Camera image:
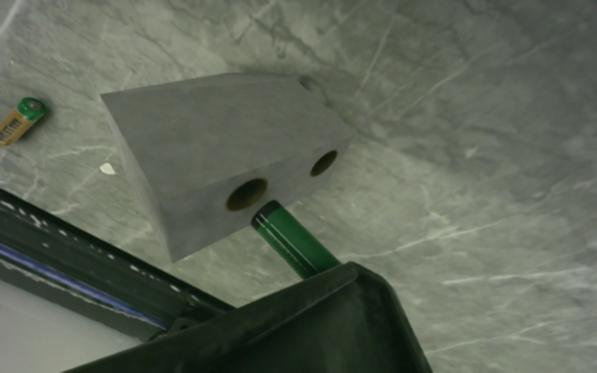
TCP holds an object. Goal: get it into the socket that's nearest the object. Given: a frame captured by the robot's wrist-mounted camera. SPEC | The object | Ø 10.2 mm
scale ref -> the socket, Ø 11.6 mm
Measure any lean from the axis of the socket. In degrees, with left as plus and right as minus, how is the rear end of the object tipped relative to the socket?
-8°

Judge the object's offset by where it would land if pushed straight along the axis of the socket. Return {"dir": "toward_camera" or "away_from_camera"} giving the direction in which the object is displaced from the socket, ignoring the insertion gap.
{"dir": "away_from_camera"}

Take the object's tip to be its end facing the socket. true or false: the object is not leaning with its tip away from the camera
true

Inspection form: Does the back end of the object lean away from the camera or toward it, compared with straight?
The back end leans 6° away from the camera.
